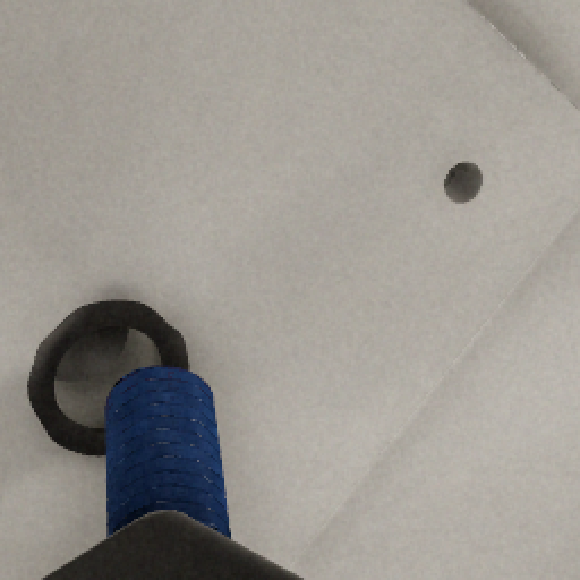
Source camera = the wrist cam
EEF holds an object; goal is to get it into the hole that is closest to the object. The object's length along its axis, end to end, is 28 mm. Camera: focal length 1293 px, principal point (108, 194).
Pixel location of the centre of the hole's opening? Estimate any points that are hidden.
(110, 380)
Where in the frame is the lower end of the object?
(159, 402)
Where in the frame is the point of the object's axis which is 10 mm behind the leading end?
(166, 500)
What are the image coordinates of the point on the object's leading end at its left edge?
(103, 400)
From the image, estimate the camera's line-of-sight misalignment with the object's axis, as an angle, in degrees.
40.7 degrees
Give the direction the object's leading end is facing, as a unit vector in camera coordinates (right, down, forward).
[-0.01, -0.52, 0.85]
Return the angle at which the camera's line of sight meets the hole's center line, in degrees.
28.6 degrees
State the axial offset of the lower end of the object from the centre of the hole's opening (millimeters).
3.7 mm
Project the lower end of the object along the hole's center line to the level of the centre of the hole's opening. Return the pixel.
(144, 382)
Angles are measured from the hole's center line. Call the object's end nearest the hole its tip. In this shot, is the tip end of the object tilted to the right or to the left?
It's tilted to the right.
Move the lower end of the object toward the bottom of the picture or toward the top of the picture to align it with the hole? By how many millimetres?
up, 0.5 mm
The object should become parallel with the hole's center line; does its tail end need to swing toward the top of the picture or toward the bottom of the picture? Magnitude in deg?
up, 15.6 degrees
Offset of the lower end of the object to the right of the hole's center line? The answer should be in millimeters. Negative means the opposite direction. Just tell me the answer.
2.7
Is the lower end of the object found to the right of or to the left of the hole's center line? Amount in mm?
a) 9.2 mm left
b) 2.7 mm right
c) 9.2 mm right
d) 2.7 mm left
b
